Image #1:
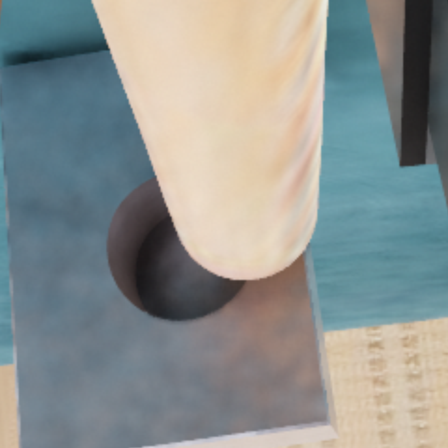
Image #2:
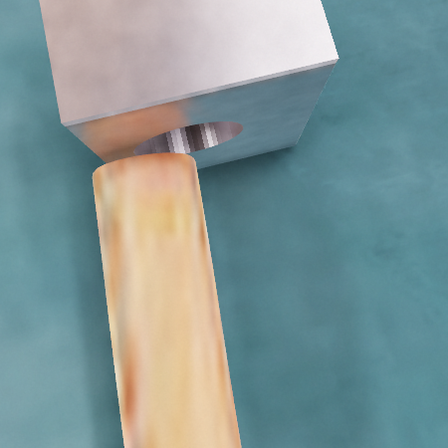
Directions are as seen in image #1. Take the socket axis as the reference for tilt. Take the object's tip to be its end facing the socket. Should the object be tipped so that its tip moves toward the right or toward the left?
Its tip should move toward the right.
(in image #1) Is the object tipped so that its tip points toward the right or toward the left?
Its tip points toward the left.
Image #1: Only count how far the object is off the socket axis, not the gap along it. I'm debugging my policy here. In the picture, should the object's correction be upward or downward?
Downward
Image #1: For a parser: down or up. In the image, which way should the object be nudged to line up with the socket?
down
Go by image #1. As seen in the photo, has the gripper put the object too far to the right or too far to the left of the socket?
It has put it too far to the right.
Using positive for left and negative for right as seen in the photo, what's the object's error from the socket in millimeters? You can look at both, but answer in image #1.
-12.0 mm
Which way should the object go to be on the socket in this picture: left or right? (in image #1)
left
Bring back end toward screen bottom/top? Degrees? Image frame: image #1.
Toward screen bottom, 2°
